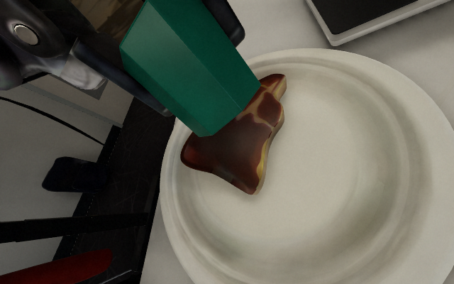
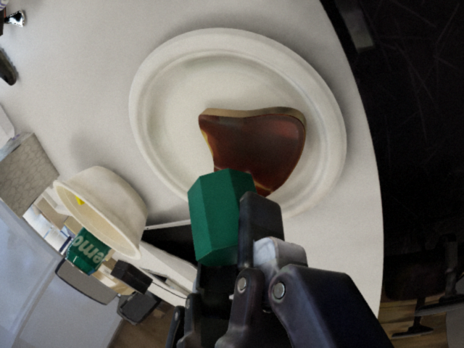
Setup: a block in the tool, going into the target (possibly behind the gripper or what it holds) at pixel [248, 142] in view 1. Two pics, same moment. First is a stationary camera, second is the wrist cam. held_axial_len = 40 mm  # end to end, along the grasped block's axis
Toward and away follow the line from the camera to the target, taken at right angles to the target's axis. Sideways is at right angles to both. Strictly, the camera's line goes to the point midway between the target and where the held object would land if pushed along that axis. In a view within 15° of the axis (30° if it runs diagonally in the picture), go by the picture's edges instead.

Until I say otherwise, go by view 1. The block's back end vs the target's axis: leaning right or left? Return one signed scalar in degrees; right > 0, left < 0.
-3
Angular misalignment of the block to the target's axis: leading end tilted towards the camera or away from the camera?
towards
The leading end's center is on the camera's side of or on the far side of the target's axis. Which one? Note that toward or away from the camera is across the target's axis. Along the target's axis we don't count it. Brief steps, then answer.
View 1: leading end at [227, 108], target at [248, 142]
View 2: leading end at [221, 189], target at [222, 154]
Let g be the gap along the axis, d the offset away from view 1's camera, and s the offset to the right in view 1
s ≈ 3.2 mm
In view 1 it looks 19.6 mm out along the axis: 0.48 g + 0.88 d - 0.03 s = 19.6
In view 2 it looks 18.1 mm out along the axis: 0.69 g - 0.03 d + 0.72 s = 18.1
Solving: g = 23.3 mm, d = 9.7 mm
=> far side
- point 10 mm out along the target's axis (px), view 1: [242, 136]
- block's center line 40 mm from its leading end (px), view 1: [160, 33]
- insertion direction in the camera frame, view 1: [0.44, 0.37, 0.82]
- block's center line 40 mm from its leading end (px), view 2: [236, 255]
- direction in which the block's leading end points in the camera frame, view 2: [-0.21, -0.79, 0.58]
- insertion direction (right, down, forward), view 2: [0.33, -0.66, 0.68]
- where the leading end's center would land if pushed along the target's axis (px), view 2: [234, 164]
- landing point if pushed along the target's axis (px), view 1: [243, 129]
